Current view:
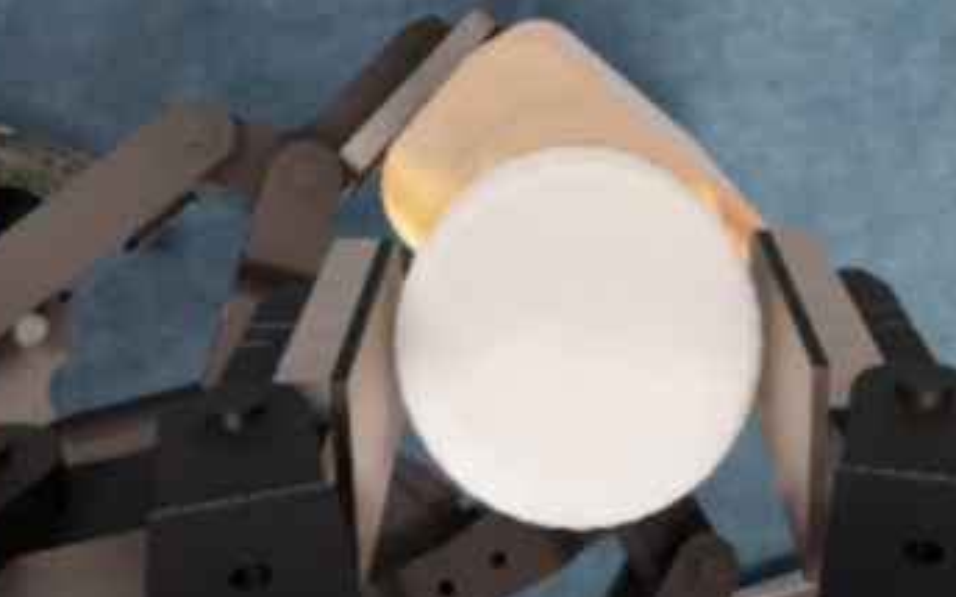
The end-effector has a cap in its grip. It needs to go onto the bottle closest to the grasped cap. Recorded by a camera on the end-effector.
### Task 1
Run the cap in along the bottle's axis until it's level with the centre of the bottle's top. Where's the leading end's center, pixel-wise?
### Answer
[577, 282]
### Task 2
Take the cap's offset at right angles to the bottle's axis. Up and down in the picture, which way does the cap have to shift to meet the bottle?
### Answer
Up
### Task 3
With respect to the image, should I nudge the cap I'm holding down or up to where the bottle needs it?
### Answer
up
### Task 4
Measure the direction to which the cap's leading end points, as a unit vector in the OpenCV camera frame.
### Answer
[-0.04, -0.02, 1.00]
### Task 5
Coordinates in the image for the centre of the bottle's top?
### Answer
[582, 268]
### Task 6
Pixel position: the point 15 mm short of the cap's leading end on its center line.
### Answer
[579, 346]
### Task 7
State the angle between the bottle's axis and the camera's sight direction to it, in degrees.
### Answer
11°
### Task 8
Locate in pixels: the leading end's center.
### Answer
[578, 317]
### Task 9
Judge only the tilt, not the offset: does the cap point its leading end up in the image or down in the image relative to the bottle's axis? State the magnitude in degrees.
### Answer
down, 2°
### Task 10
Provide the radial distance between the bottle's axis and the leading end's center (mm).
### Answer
2.1 mm
